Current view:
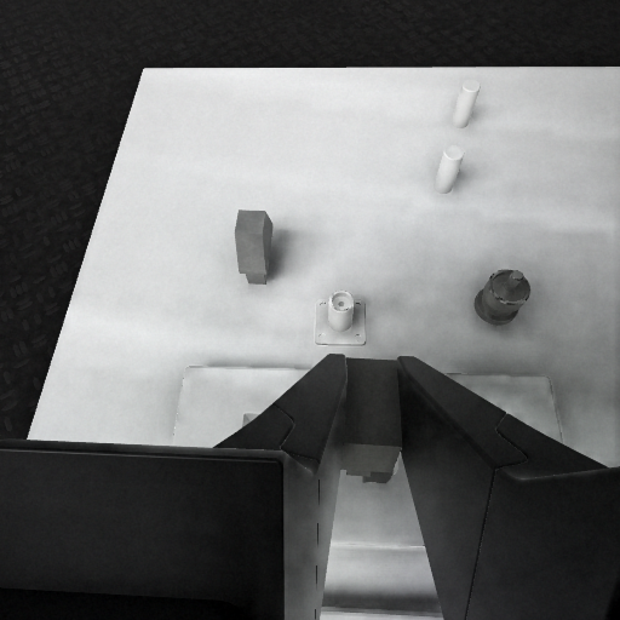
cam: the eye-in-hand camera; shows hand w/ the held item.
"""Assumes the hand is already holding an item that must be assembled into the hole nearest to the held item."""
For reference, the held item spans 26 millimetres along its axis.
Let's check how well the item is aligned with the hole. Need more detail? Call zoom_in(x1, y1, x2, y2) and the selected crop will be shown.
zoom_in(250, 370, 420, 540)
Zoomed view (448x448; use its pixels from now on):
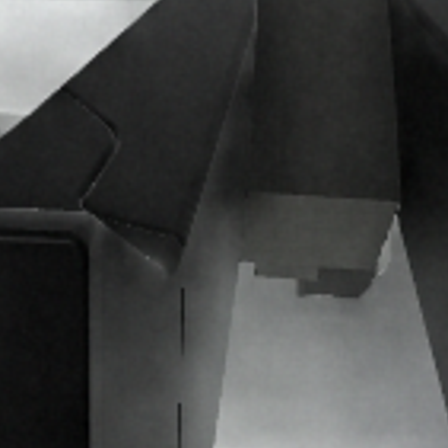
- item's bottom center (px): (296, 196)
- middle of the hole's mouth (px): (342, 208)
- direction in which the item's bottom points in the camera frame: [0.01, 0.62, 0.79]
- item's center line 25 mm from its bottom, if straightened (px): (318, 139)
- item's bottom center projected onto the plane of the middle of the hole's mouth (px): (287, 221)
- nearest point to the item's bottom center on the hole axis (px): (357, 182)

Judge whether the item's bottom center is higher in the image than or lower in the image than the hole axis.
lower

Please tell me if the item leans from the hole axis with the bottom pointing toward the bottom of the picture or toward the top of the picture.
down

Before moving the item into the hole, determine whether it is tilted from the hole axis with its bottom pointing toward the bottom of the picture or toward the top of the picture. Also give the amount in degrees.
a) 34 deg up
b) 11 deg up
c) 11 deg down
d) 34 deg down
c

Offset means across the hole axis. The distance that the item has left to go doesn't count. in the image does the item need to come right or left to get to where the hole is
right

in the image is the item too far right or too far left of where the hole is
too far left
